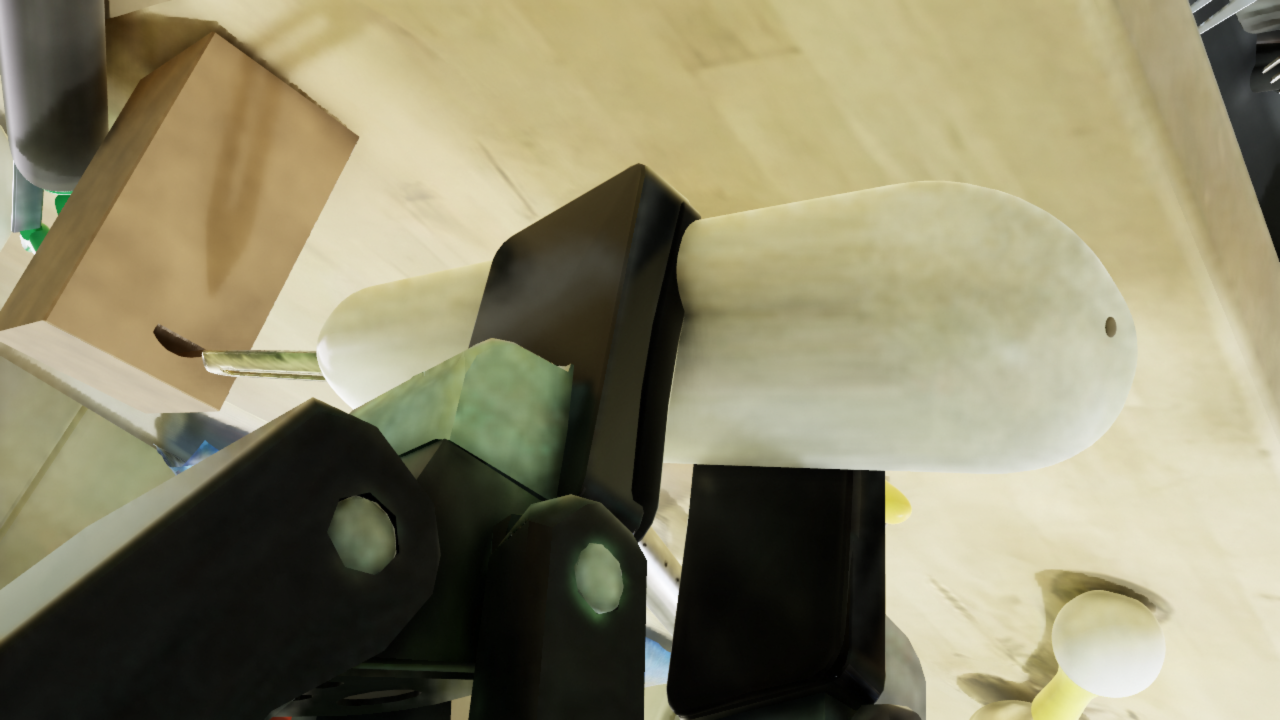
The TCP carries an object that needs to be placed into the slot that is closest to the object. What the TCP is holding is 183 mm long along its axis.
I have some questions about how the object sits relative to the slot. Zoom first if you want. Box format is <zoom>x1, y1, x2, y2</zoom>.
<zoom>100, 230, 300, 430</zoom>
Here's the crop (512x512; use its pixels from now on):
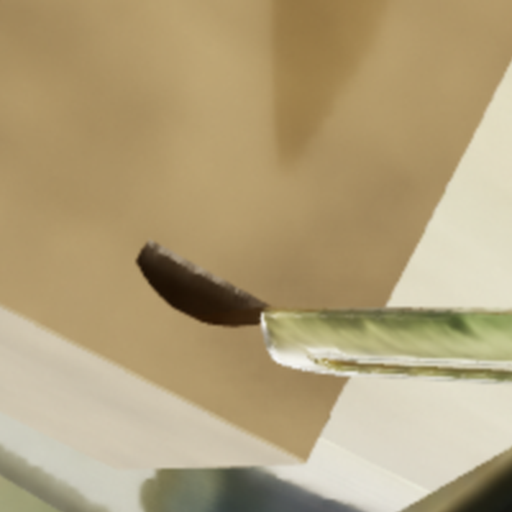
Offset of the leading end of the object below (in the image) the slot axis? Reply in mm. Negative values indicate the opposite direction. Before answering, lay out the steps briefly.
Leading end at [280, 358], slot at [198, 293]
Gap along the axis ≈ 8.4 mm
Pushed straight in, it lands at [239, 362]
Its miss has a component of 73.3 px toward the bottom of the picture
Scale that way ≈ 12.9 px/mm
Offset = 73.3 / 12.9 = 5.7 mm
Answer: 5.7
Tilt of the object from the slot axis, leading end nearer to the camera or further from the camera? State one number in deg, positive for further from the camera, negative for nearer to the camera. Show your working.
Leading end at [280, 358]
30 mm back along its center line: [446, 347]
If it were straight, that would be at [448, 341]
The difference has a component of 3.0 px nearer to the camera
At about 14.03 px/mm, that's 3.0 / 14.03 = 0.2 mm
Its back end leans asin(0.2 / 30) = 0° that way
Answer: 0
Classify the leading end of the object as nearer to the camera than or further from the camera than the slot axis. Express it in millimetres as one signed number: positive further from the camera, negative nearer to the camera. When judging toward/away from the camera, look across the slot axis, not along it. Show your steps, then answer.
Leading end at [280, 358], slot at [198, 293]
Gap along the axis ≈ 8.4 mm
Pushed straight in, it lands at [239, 362]
Its miss has a component of 30.7 px further from the camera
Scale that way ≈ 12.97 px/mm
Offset = 30.7 / 12.97 = 2.4 mm
Answer: 2.4
